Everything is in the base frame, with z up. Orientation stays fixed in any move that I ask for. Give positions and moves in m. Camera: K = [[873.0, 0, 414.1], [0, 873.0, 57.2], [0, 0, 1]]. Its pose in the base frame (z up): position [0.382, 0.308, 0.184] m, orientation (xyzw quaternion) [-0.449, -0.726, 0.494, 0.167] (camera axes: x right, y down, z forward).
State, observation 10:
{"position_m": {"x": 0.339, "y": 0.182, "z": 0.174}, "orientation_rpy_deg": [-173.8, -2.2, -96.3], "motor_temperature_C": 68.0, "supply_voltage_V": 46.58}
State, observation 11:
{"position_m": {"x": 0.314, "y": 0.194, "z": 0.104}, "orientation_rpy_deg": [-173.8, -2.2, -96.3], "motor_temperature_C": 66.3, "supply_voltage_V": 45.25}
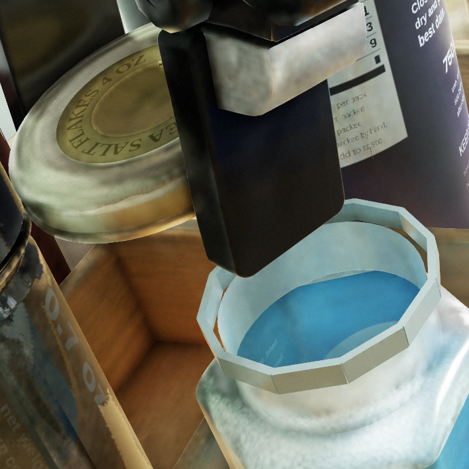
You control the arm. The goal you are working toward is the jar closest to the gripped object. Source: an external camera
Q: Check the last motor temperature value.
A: 66.3 C
